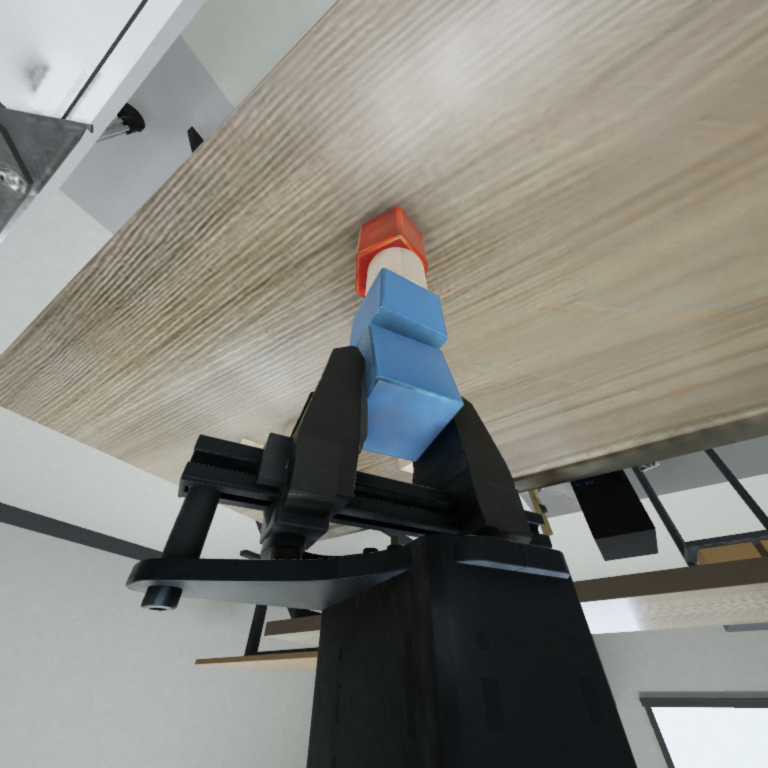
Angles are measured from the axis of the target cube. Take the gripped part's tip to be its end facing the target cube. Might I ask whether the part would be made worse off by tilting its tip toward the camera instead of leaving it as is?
No
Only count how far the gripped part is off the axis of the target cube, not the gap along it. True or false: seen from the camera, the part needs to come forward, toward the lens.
True
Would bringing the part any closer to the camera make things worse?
No
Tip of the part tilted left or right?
Left
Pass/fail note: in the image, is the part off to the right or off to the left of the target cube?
Off to the left
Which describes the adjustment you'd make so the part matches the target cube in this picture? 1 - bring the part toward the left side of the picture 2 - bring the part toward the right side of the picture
2
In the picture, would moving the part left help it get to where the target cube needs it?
No
